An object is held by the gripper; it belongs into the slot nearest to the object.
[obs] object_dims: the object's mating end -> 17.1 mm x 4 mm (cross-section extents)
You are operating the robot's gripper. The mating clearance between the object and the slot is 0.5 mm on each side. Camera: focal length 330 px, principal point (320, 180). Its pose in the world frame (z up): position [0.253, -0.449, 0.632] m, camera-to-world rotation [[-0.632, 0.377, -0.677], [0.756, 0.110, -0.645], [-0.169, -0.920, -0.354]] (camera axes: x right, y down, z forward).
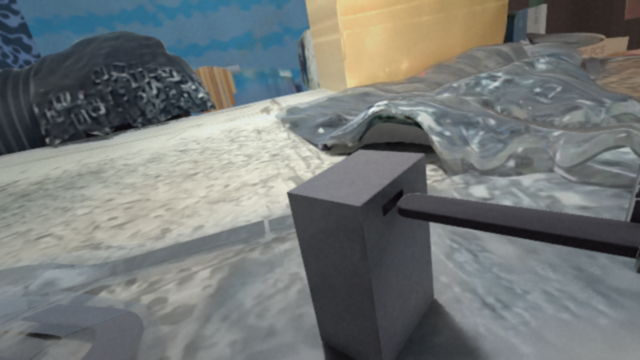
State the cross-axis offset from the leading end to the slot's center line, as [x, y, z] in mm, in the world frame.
[-0.2, 0.0, -0.3]
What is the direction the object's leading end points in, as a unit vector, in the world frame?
[0.09, -1.00, 0.04]
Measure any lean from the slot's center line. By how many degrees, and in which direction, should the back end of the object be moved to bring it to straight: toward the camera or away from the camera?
5°, toward the camera
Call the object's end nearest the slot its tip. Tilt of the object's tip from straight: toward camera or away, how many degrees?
Toward, 5°
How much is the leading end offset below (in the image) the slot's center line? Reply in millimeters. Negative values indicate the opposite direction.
-0.2
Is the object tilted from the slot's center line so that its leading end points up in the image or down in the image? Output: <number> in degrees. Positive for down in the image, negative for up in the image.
+1
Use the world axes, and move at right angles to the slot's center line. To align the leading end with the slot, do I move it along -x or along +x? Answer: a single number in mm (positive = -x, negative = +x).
+0.2
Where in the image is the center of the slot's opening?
(393, 202)
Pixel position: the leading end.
(400, 202)
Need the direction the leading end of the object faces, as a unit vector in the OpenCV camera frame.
[-0.81, -0.11, 0.57]
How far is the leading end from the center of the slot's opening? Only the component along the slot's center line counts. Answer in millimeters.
3.3 mm
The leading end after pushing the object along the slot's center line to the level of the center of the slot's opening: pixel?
(393, 201)
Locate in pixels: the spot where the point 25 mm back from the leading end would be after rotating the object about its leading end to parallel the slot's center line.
(463, 213)
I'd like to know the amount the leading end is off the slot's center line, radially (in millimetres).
0.3
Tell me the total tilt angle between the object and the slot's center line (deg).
5
